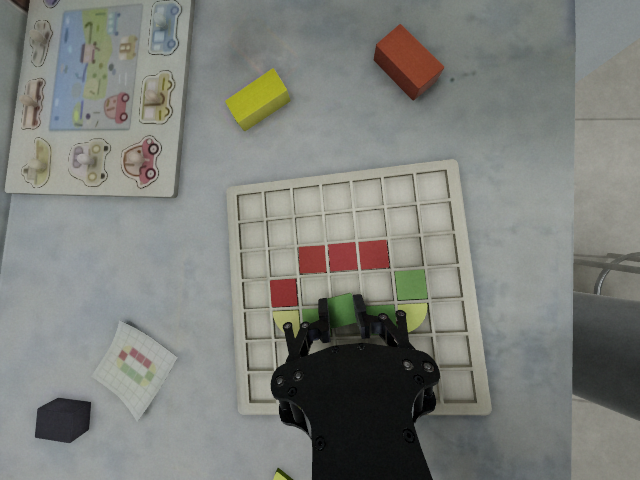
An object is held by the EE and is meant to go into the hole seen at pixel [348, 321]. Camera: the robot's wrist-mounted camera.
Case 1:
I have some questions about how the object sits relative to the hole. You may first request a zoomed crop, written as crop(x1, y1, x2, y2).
crop(290, 260, 390, 360)
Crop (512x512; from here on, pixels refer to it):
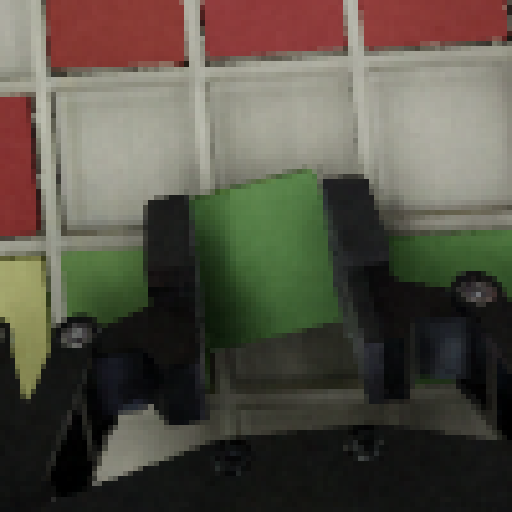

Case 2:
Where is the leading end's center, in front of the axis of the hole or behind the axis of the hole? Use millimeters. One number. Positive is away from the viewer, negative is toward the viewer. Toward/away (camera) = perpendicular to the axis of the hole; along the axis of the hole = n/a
-11.8

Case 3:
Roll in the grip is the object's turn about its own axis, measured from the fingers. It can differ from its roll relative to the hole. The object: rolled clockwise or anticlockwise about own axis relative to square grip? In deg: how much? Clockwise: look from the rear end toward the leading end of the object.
Anticlockwise, 8°

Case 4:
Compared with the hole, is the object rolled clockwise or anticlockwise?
Anticlockwise

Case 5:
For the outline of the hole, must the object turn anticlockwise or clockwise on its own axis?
Clockwise
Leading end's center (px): (261, 254)
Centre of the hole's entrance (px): (299, 315)
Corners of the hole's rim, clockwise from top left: (219, 243), (368, 235), (382, 388), (232, 394)
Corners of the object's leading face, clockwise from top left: (173, 200), (312, 165), (351, 310), (210, 345)
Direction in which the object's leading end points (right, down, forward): [0.05, 0.10, 0.99]
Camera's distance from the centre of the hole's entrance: 19.2 cm
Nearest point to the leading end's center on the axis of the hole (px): (300, 321)
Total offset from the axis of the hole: 13.3 mm
